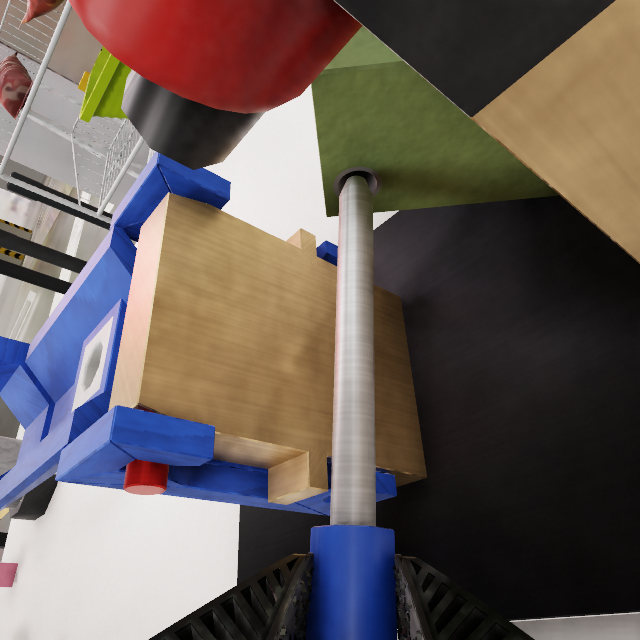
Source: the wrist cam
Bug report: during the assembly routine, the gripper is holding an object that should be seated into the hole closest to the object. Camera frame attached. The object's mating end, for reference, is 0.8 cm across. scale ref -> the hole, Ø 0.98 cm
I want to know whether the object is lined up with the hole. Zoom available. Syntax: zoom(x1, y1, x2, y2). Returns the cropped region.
zoom(270, 100, 450, 280)
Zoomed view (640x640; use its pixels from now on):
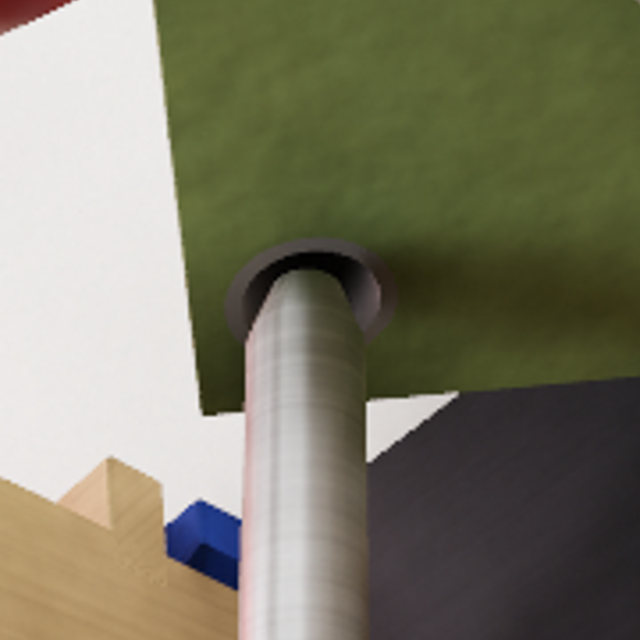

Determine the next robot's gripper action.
Swing the object's tail end 5.1° right and 2.7° to the near side, pivoting on its leading end. Move the object 3.9 mm to the far side. Then push it straight in.

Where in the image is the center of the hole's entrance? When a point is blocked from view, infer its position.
(310, 303)

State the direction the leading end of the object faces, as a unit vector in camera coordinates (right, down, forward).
[0.04, -0.88, 0.47]

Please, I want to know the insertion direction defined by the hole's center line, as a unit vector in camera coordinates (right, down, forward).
[-0.04, -0.85, 0.52]

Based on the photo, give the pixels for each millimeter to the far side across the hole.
10.3

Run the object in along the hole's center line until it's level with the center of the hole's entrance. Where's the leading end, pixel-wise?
(303, 263)

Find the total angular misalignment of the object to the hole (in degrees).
5.7
